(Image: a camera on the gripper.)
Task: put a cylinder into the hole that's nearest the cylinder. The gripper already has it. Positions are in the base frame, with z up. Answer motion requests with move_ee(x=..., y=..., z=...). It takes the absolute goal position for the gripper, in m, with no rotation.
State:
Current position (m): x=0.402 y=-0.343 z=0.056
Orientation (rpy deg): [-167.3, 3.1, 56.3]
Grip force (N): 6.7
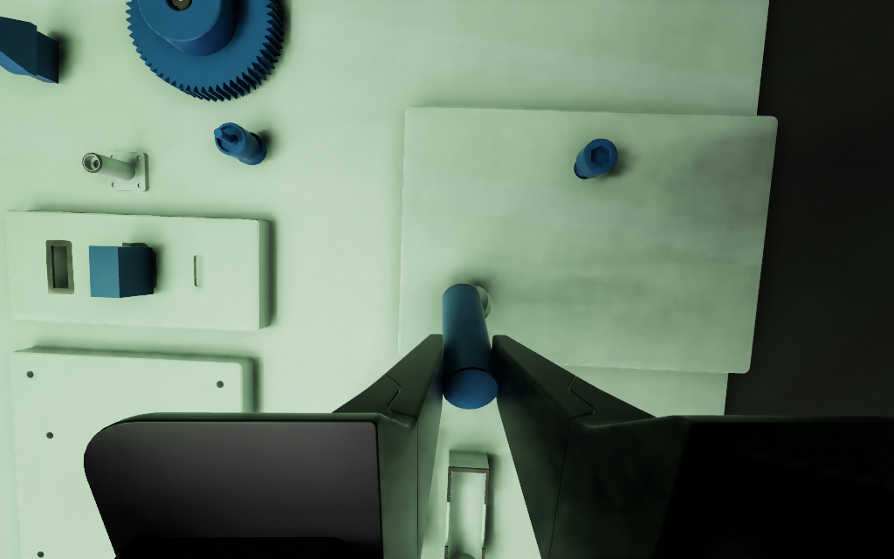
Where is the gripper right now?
x=0.402 y=-0.343 z=0.056
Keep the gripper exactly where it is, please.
move_ee(x=0.402, y=-0.343, z=0.056)
